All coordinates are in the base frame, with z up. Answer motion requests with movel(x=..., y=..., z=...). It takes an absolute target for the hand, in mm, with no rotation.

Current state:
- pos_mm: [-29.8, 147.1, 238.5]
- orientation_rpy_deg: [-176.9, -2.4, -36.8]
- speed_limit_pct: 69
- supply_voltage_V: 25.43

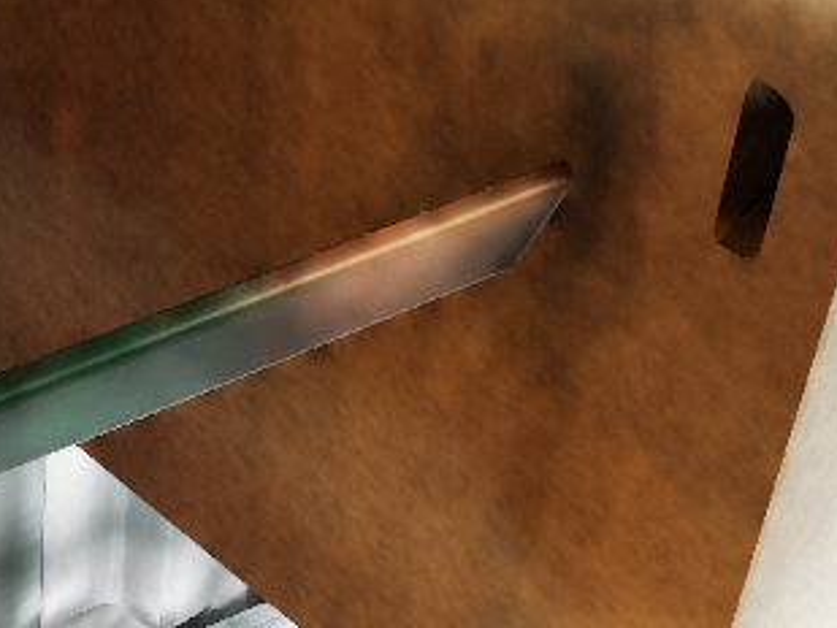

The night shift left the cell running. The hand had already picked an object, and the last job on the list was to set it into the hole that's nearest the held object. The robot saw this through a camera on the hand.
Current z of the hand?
238.5
